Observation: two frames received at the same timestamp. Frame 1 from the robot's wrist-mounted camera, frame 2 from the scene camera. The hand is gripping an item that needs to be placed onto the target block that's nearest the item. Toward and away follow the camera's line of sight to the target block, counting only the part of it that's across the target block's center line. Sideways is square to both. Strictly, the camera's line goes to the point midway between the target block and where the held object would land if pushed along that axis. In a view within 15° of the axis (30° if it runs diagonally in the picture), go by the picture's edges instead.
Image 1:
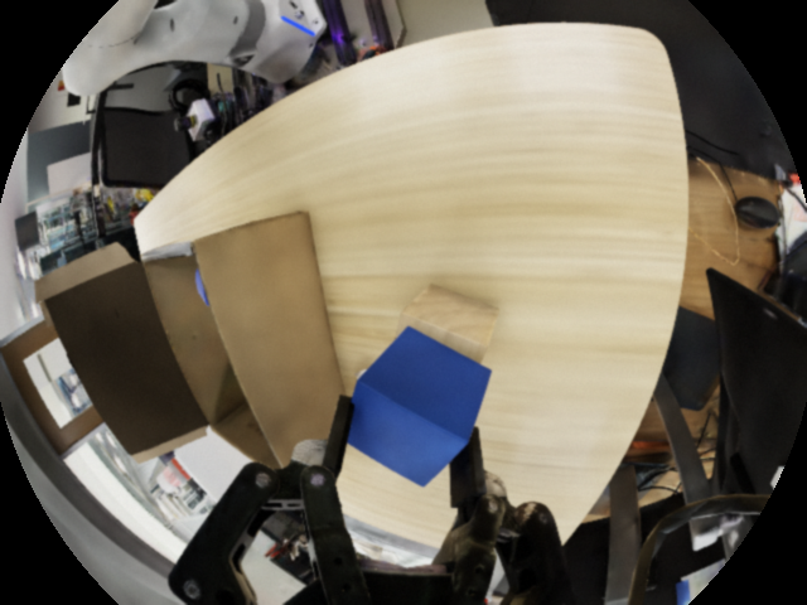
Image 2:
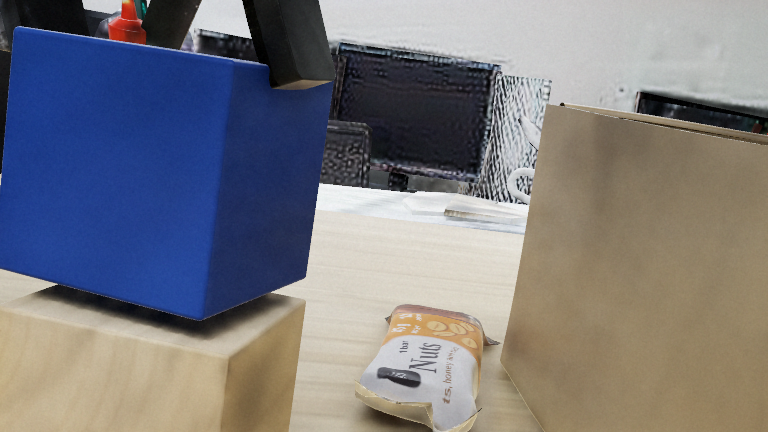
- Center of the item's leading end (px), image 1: (433, 378)
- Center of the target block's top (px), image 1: (431, 365)
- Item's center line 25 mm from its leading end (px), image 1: (416, 407)
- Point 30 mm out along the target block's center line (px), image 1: (411, 397)
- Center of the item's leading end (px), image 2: (161, 274)
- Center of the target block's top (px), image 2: (166, 301)
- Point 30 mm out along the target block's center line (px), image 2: (180, 170)
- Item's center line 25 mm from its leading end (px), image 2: (174, 167)
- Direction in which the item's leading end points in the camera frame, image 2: [-0.15, 0.98, 0.15]
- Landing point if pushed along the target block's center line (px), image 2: (159, 293)
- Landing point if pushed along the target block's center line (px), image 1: (435, 374)

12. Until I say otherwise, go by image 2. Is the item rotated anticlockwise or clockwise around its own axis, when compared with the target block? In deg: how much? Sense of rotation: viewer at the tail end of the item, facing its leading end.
7 degrees clockwise

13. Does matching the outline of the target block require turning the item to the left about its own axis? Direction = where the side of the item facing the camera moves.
No

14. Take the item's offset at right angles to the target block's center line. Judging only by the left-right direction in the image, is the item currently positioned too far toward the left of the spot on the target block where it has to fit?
Yes

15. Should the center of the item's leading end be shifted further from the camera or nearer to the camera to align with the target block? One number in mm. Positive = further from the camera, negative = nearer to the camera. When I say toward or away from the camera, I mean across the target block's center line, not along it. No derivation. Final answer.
-6.5

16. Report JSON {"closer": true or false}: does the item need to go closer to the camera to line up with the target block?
{"closer": true}

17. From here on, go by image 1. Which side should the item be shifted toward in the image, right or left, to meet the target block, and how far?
Left, 4.9 mm

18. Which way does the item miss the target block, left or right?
right
